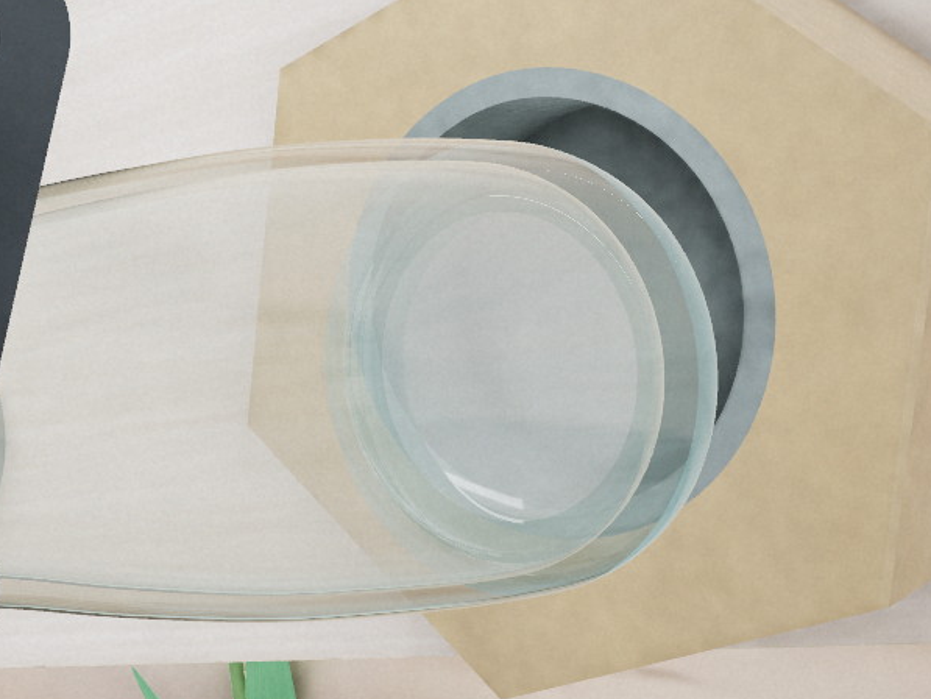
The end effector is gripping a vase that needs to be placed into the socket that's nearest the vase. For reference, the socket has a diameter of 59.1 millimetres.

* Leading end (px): (528, 364)
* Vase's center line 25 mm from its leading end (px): (409, 372)
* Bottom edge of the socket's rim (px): (581, 509)
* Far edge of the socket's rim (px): (373, 332)
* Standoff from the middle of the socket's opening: 18 mm
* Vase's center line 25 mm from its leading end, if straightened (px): (427, 383)
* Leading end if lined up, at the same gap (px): (477, 311)
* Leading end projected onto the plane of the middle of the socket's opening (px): (591, 352)
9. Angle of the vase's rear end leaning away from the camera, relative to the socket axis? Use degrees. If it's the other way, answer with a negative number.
6
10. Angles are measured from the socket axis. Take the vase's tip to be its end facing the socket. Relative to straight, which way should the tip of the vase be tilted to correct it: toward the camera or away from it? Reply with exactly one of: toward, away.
away
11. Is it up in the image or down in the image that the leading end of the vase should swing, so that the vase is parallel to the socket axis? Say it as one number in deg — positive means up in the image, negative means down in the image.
4
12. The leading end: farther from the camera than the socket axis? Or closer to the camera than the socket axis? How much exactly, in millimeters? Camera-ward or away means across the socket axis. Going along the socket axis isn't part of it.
6 mm closer
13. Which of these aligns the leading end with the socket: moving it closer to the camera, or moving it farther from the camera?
Farther
